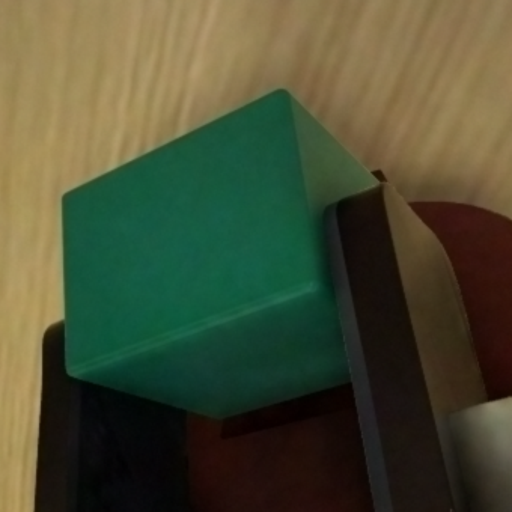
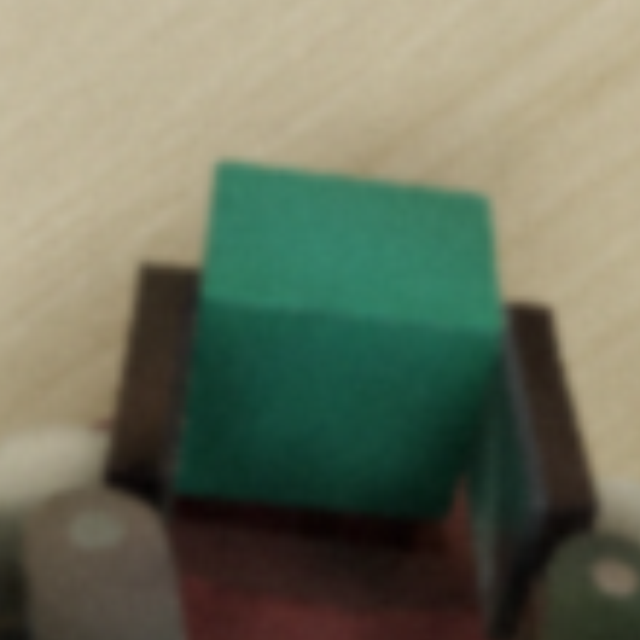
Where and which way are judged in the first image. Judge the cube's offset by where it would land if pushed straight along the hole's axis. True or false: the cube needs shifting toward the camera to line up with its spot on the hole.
False
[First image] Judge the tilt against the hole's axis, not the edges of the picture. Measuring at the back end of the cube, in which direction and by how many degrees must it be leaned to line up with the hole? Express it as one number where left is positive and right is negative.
-14°
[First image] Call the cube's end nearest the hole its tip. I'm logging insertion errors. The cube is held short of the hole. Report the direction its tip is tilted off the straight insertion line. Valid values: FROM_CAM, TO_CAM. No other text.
FROM_CAM
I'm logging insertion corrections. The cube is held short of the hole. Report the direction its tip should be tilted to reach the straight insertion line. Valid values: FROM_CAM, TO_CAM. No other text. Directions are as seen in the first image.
TO_CAM
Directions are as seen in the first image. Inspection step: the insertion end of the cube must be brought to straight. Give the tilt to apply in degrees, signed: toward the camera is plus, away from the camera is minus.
25°
